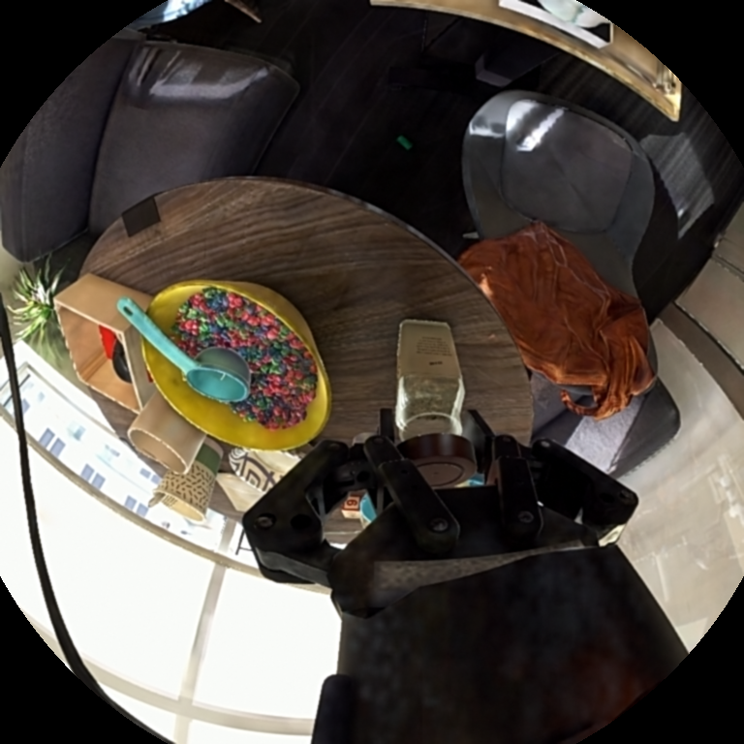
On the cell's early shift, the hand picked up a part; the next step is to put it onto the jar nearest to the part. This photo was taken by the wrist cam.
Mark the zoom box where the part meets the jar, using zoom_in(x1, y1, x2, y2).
zoom_in(350, 380, 490, 520)
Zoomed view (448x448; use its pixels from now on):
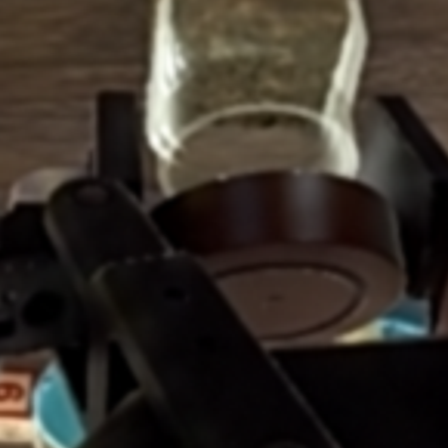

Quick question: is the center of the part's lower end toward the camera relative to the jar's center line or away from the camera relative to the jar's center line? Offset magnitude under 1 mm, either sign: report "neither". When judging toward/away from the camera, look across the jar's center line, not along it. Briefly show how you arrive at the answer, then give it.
Leading end at [264, 239], jar at [258, 171]
Gap along the axis ≈ 22.6 mm
Pushed straight on, it lands at [257, 137]
Its miss has a component of 34.4 px toward the camera
Scale that way ≈ 3.38 px/mm
Offset = 34.4 / 3.38 = 10.2 mm
Answer: toward

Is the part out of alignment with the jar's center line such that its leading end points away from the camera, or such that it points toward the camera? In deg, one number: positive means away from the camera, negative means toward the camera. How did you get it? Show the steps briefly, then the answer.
Leading end at [264, 239]
10 mm back along its center line: [268, 292]
If it were straight, that would be at [266, 289]
The difference has a component of 3.6 px away from the camera
At about 3.16 px/mm, that's 3.6 / 3.16 = 1.1 mm
Its rear end leans asin(1.1 / 10) = 6° that way, so its leading end points toward the camera
Answer: -6

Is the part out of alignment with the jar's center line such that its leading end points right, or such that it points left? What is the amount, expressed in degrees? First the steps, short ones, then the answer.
Leading end at [264, 239]
10 mm back along its center line: [268, 292]
If it were straight, that would be at [266, 289]
The difference has a component of 1.6 px right
At about 6.21 px/mm, that's 1.6 / 6.21 = 0.3 mm
Its rear end leans asin(0.3 / 10) = 2° that way, so its leading end points left
Answer: left, 2 degrees

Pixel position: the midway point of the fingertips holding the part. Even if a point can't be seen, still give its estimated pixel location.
[246, 133]

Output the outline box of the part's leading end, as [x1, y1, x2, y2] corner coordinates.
[131, 169, 395, 294]

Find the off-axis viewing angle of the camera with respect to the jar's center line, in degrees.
52 degrees

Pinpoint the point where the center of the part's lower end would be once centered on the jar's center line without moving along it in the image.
[264, 271]
